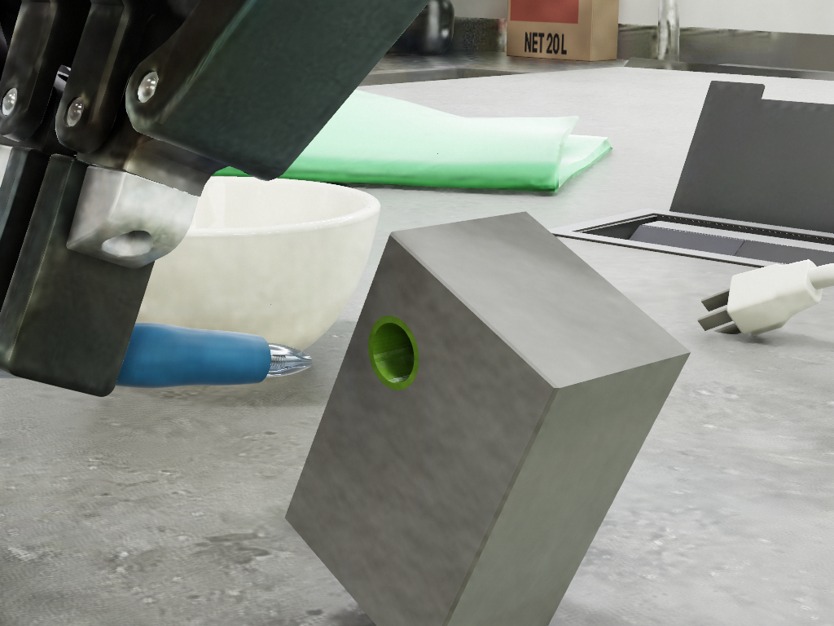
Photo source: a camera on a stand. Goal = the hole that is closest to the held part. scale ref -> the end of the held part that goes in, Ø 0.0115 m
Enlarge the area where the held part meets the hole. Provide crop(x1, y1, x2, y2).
crop(140, 130, 530, 520)
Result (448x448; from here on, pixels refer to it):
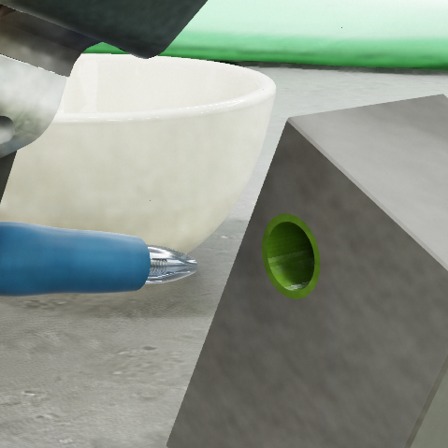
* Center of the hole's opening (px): [290, 256]
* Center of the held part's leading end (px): [192, 265]
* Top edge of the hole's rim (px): [282, 221]
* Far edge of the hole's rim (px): [268, 261]
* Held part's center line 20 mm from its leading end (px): [101, 261]
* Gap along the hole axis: 24.1 mm
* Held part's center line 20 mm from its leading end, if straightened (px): [100, 285]
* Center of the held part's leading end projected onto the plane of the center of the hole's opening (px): [292, 243]
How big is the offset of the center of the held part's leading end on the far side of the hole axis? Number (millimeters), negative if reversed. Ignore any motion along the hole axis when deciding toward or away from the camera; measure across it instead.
-1.4
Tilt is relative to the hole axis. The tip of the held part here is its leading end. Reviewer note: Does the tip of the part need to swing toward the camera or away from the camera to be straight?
The tip needs to swing 3° toward the camera.
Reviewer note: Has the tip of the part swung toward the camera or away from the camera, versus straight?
The tip has swung 3° away from the camera.
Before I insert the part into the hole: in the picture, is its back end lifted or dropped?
Lifted
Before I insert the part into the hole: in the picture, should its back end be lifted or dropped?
Dropped
